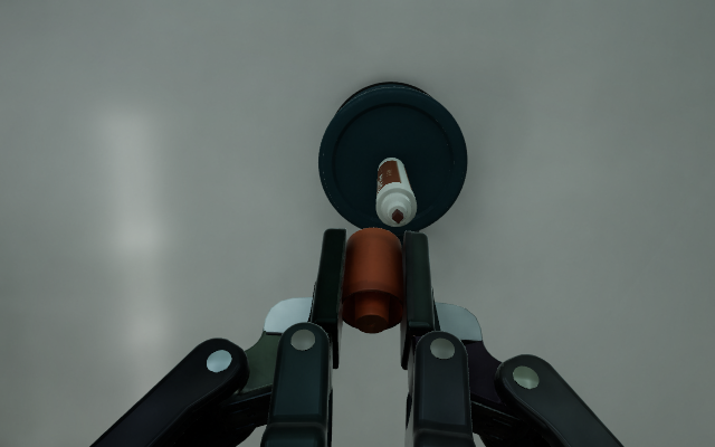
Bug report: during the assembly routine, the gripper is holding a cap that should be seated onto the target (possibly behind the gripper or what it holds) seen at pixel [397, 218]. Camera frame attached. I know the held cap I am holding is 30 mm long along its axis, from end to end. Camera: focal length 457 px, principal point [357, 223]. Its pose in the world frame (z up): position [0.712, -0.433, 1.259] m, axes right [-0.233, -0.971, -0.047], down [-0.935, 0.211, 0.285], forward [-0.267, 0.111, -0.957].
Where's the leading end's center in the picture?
[373, 247]

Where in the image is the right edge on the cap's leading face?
[401, 246]

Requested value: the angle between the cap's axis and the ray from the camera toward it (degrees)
45

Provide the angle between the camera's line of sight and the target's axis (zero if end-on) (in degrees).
16

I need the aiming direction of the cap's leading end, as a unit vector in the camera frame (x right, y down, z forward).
[0.05, -0.67, 0.74]

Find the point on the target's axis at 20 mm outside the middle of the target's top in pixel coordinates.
[400, 233]

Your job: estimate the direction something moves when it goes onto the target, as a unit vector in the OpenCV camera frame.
[0.05, -0.29, 0.96]

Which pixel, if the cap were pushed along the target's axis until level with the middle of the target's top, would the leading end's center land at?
[374, 218]

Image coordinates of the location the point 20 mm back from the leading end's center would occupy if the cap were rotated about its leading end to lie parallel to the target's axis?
[372, 271]

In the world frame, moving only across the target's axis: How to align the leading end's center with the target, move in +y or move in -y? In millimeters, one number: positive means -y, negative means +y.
+8.9

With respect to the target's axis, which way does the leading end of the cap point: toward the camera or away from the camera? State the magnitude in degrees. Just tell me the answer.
26 deg toward

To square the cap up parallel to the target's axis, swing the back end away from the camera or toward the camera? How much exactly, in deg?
26 deg toward

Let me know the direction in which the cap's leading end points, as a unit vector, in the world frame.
[0.42, -0.11, -0.90]

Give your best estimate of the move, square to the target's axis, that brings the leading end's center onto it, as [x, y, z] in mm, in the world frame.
[-2.1, -8.9, 0.0]

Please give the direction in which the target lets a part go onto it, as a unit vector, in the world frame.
[0.00, 0.00, -1.00]
